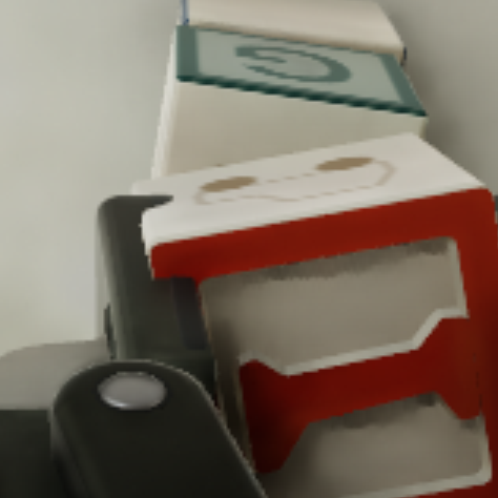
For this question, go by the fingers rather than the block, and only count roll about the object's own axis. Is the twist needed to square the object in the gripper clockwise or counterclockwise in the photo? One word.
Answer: clockwise

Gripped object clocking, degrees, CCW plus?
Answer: +10°

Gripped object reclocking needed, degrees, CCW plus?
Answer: -10°

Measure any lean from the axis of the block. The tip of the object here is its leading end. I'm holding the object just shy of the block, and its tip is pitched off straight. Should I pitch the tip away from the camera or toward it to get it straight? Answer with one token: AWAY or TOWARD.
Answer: TOWARD

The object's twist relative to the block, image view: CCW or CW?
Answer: CCW

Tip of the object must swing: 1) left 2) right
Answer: 2

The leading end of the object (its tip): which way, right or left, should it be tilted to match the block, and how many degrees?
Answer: Right, 6°

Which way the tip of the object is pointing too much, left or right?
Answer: It points too much to the left.
